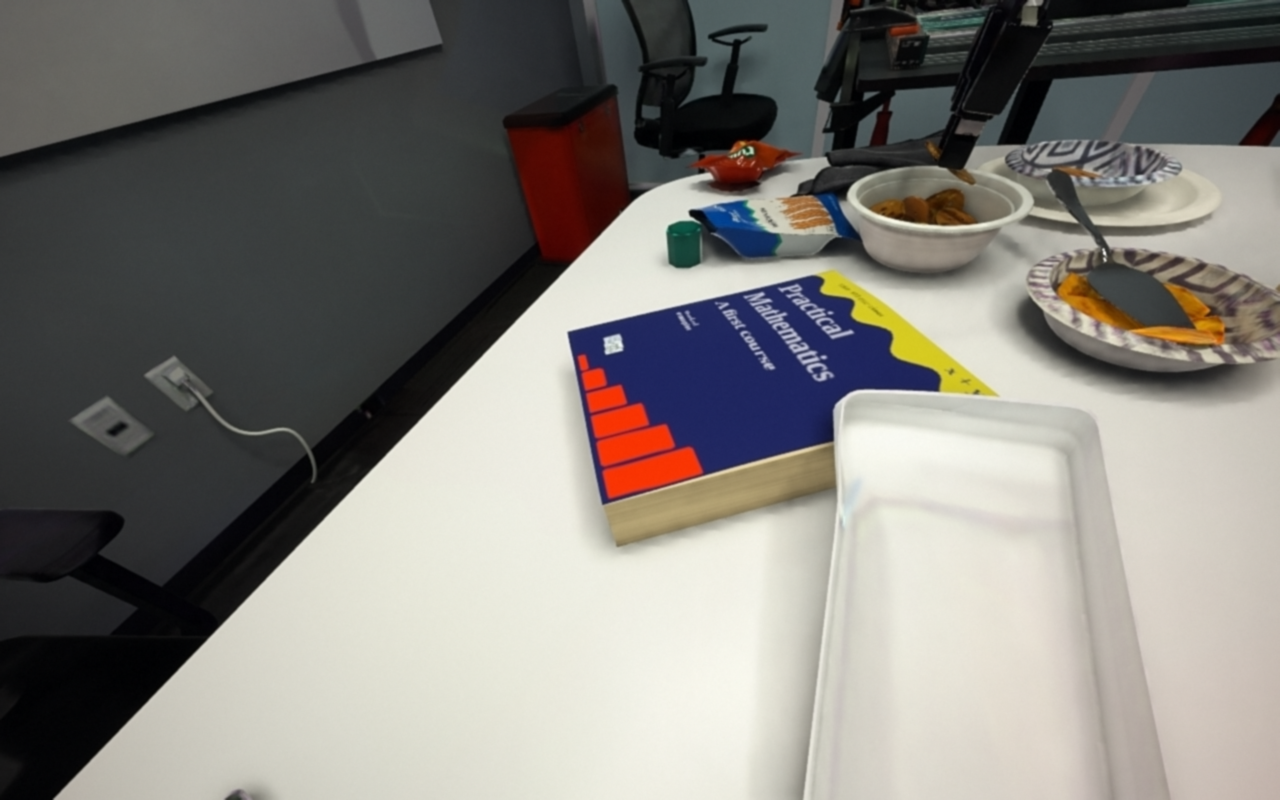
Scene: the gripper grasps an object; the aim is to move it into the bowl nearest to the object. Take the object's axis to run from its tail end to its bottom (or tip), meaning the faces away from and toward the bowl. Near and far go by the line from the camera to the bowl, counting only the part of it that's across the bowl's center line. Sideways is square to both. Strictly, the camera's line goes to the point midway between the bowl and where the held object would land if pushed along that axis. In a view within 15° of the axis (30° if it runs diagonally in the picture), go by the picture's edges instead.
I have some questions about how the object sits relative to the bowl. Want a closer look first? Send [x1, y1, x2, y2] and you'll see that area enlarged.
[810, 40, 1130, 360]
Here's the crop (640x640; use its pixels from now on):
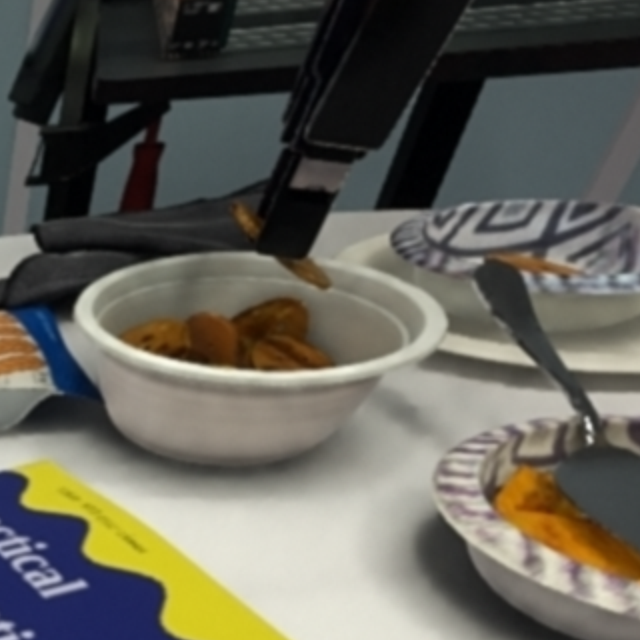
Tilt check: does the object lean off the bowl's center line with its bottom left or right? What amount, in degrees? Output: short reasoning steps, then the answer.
Bottom at [276, 251]
10 mm back along its center line: [297, 231]
If it were straight, that would be at [284, 227]
The difference has a component of 14.3 px right
At about 2.6 px/mm, that's 14.3 / 2.6 = 5.5 mm
Its tail end leans asin(5.5 / 10) = 33° that way, so its bottom points left
So: 33° left
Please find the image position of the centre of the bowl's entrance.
[249, 307]
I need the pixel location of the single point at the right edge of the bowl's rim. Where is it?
[428, 320]
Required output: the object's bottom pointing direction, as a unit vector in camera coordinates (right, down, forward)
[-0.42, 0.50, 0.76]
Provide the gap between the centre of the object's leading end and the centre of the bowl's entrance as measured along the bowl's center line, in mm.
28.6
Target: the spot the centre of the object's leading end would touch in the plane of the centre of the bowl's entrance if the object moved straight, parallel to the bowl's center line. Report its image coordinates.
[255, 315]
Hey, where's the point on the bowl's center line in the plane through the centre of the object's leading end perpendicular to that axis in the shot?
[270, 244]
